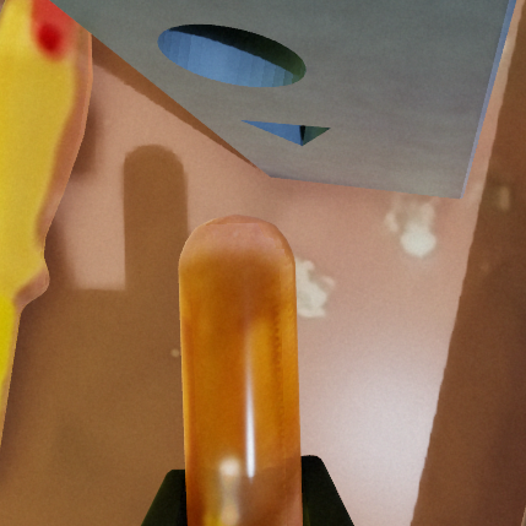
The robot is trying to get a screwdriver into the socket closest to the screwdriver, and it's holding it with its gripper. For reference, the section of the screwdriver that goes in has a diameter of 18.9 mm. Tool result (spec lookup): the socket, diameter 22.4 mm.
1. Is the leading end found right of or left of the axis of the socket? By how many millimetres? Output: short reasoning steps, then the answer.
Leading end at (235, 214), socket at (232, 59)
Gap along the axis ≈ 22.1 mm
Pushed straight in, it lands at (258, 71)
Its miss has a component of 28.2 px right
Scale that way ≈ 6.59 px/mm
Offset = 28.2 / 6.59 = 4.3 mm
=> 4.3 mm right
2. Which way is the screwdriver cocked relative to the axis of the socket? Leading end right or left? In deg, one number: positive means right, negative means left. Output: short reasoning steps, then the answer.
Leading end at (235, 214)
30 mm back along its center line: (241, 398)
If it were straight, that would be at (205, 396)
The difference has a component of 35.9 px right
At about 6.03 px/mm, that's 35.9 / 6.03 = 6.0 mm
Its back end leans asin(6.0 / 30) = 12° that way, so its leading end points left
=> -12
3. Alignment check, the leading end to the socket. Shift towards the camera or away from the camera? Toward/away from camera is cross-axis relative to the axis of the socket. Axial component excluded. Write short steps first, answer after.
Leading end at (235, 214), socket at (232, 59)
Gap along the axis ≈ 22.1 mm
Pushed straight in, it lands at (258, 71)
Its miss has a component of 6.2 px away from the camera
Scale that way ≈ 2.36 px/mm
Offset = 6.2 / 2.36 = 2.6 mm
=> towards
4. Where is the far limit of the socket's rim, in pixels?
(230, 83)
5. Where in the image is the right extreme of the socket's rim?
(305, 74)
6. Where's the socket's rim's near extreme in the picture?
(235, 28)
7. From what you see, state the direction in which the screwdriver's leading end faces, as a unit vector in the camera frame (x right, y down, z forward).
[-0.03, -0.99, -0.12]
